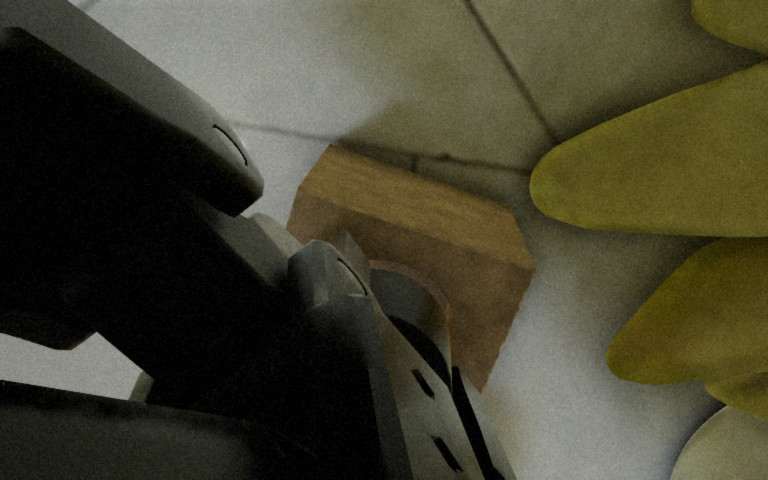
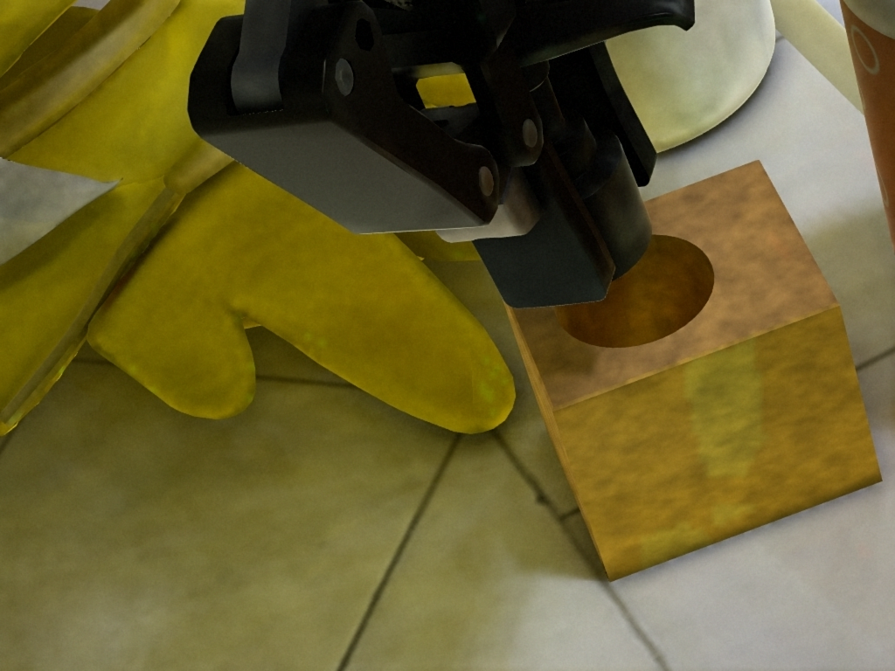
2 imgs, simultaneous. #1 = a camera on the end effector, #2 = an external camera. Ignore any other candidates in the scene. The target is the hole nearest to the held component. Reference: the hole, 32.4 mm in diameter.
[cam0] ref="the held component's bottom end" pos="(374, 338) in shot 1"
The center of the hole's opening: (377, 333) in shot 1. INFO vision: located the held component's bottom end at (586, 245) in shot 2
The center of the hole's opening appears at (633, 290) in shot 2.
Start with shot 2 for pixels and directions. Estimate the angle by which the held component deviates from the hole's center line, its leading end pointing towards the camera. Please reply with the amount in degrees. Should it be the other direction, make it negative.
-1.3
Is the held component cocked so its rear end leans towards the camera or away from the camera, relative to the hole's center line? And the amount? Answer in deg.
Towards, 1.3 degrees
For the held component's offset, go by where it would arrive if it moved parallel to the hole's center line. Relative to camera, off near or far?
Near
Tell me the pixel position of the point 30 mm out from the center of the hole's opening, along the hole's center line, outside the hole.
(599, 175)
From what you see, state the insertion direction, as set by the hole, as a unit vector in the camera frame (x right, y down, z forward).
[0.26, 0.72, 0.65]
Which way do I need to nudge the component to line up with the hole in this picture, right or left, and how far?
Right, 6 mm
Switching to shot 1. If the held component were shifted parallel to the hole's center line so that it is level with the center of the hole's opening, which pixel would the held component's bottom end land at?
(380, 304)
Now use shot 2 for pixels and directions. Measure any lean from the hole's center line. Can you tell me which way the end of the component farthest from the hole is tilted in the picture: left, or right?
Left
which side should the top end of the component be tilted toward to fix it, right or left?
right
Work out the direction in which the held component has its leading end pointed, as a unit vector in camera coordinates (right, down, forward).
[0.32, 0.68, 0.66]
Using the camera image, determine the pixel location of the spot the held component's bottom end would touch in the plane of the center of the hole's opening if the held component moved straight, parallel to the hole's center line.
(605, 306)
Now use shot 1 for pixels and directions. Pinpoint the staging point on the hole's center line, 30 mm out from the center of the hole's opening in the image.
(365, 410)
